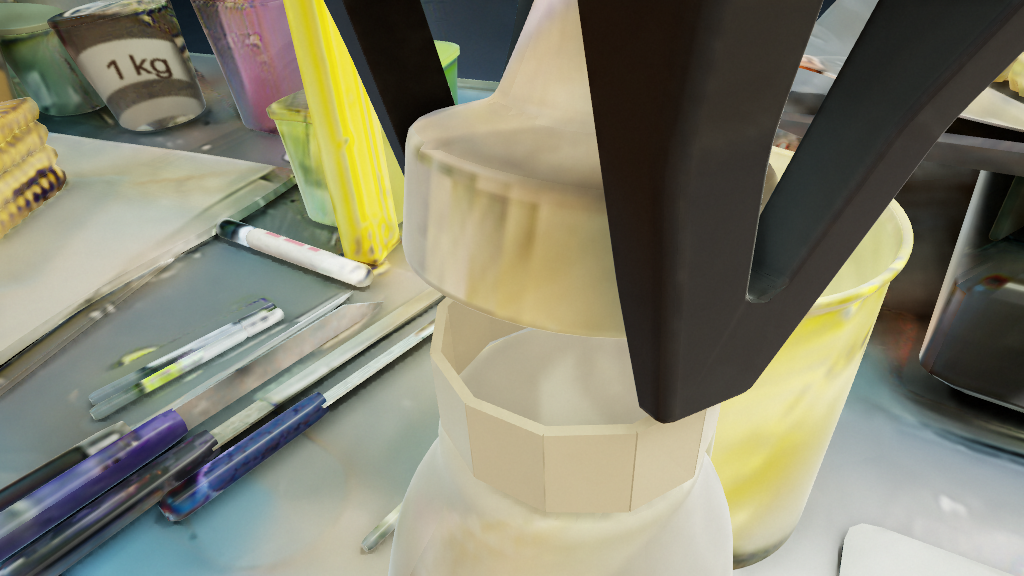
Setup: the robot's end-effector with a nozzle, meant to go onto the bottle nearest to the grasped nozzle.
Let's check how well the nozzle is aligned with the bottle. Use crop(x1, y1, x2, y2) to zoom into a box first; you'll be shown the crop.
crop(310, 0, 870, 560)
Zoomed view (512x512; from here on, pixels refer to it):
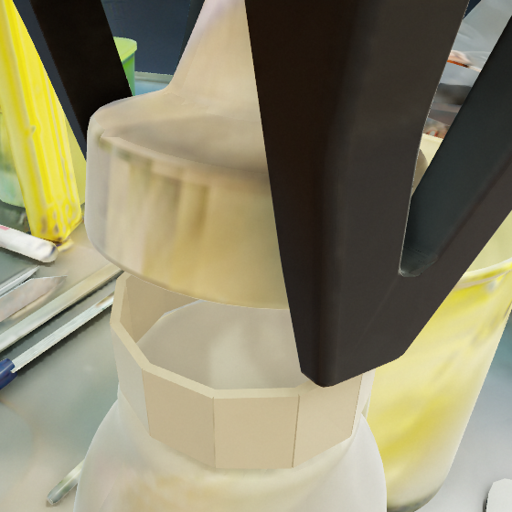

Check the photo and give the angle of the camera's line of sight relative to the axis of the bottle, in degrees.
51

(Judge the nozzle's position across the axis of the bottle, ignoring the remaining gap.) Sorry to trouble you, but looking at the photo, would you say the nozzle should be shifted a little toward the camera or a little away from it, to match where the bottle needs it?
toward

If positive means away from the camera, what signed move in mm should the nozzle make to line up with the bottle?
-5 mm

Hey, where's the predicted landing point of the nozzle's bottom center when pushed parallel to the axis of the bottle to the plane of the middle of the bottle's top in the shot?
(237, 276)

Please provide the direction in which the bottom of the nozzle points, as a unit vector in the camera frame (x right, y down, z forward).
[-0.05, 0.90, 0.44]

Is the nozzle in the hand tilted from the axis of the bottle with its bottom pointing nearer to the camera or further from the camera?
Nearer

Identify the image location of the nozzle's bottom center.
(237, 239)

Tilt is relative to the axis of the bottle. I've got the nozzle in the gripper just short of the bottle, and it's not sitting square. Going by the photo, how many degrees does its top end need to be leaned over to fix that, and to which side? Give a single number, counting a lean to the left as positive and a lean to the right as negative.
5°

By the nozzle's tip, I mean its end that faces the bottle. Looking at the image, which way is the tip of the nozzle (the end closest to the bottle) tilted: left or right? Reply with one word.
left

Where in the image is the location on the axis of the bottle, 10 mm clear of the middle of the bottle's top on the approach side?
(244, 238)

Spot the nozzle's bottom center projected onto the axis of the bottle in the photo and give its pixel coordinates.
(244, 258)

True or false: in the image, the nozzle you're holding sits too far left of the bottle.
True

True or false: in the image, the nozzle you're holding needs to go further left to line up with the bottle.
False

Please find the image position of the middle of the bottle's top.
(243, 296)

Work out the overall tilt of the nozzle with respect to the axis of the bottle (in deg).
11
